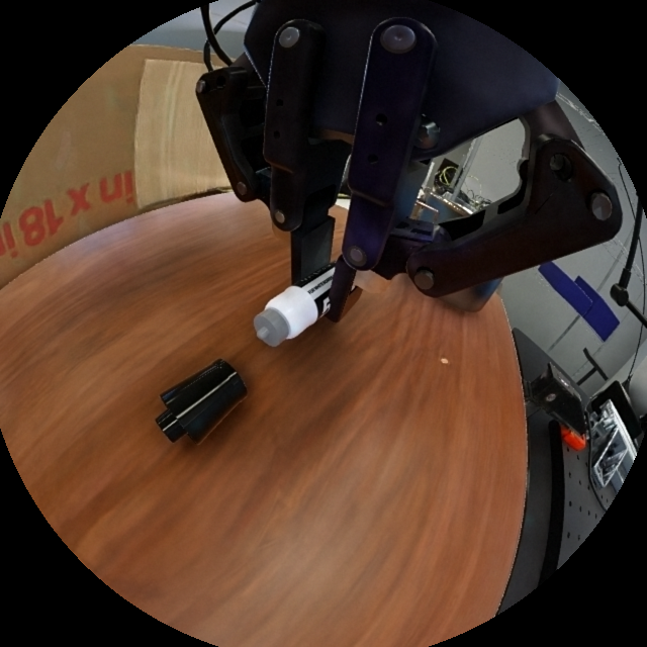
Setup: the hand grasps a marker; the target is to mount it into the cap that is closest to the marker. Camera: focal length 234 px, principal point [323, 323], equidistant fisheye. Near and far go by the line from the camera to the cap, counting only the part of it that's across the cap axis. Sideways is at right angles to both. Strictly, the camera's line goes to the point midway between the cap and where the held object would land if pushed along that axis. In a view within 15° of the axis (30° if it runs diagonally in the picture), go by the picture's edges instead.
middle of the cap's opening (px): [231, 378]

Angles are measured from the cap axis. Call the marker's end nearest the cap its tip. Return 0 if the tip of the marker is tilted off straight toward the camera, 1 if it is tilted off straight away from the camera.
1

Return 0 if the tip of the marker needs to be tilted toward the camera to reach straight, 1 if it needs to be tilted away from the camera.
0

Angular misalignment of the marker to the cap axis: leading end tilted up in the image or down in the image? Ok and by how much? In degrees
2° down

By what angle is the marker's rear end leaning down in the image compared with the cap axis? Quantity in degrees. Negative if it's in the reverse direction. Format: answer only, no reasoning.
-2
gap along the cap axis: 0.015 m
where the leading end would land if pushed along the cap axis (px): [223, 361]
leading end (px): [258, 337]

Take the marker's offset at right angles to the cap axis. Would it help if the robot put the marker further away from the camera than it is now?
Yes

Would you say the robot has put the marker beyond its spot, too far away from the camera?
No
